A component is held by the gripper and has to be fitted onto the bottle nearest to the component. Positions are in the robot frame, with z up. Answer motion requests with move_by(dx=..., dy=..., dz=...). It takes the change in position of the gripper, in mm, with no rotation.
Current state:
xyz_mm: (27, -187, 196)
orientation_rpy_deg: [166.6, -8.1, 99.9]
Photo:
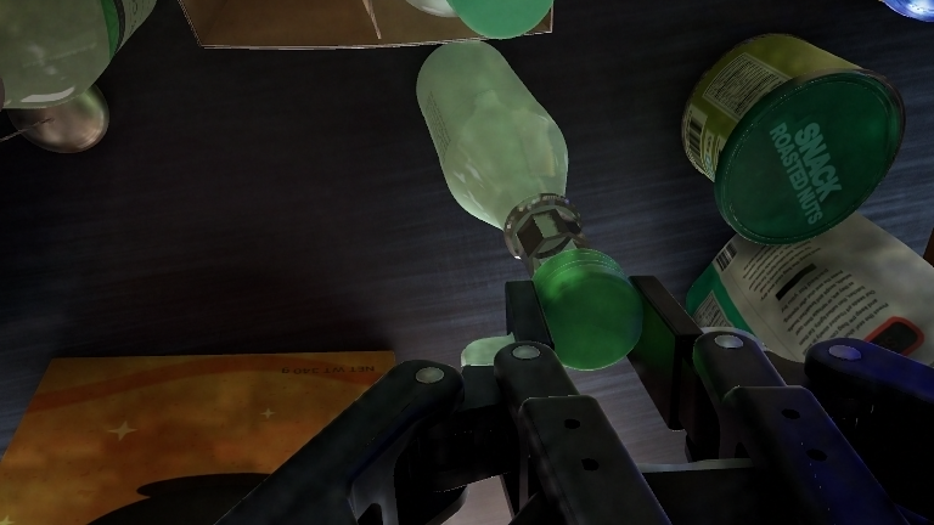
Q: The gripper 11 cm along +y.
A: move_by(dx=0, dy=110, dz=0)
